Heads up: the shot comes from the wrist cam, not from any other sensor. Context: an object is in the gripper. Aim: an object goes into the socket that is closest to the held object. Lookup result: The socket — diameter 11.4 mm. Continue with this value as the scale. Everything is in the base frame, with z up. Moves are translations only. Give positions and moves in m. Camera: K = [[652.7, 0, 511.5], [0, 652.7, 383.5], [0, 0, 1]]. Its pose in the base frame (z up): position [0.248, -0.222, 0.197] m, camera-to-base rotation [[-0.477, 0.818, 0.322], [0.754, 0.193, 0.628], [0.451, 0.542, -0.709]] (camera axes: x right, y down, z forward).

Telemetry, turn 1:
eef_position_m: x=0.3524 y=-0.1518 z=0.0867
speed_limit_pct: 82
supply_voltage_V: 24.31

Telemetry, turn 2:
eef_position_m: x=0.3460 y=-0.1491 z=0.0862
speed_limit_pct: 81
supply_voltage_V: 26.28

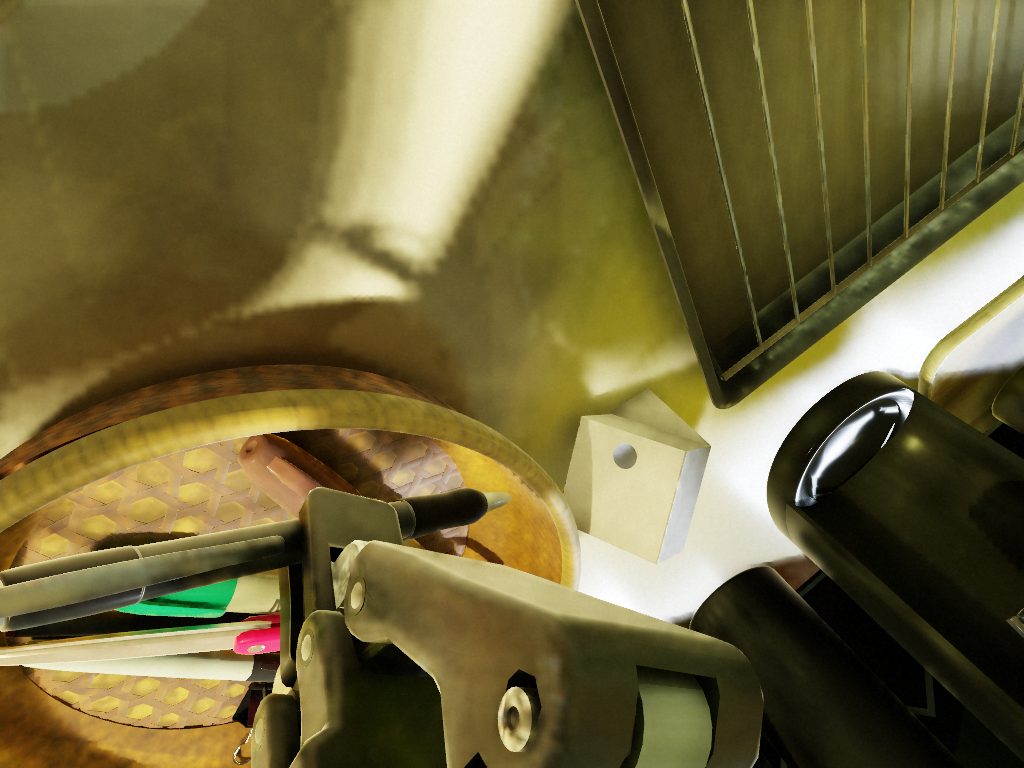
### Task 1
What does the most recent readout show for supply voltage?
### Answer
26.28 V
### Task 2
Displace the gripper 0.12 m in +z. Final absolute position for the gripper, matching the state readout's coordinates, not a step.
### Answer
x=0.3460 y=-0.1491 z=0.2062
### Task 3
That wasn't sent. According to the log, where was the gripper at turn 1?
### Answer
x=0.3524 y=-0.1518 z=0.0867
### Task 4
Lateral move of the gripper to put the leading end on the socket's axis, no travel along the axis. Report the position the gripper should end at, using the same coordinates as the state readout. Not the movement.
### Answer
x=0.3426 y=-0.1508 z=0.0811
